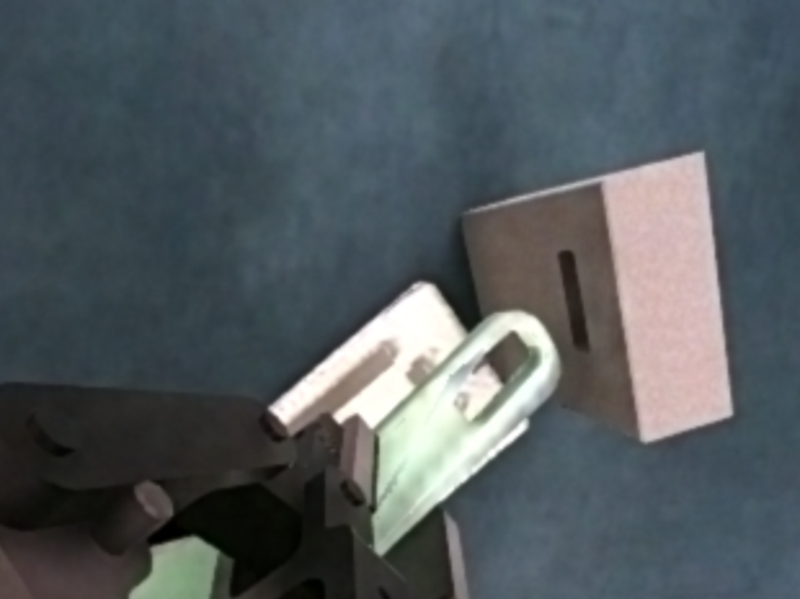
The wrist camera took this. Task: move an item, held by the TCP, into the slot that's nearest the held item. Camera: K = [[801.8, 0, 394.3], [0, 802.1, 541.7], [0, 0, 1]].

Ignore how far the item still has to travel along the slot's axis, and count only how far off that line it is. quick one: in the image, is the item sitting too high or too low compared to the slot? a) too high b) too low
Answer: b

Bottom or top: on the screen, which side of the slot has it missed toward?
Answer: bottom

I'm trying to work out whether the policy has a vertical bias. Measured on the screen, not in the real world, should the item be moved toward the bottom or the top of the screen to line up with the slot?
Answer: Top

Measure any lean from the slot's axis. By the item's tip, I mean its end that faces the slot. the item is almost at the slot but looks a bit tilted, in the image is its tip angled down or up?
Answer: its tip is angled up.

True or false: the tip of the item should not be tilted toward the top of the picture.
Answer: True

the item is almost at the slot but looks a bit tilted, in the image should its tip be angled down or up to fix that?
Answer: its tip should be angled down.
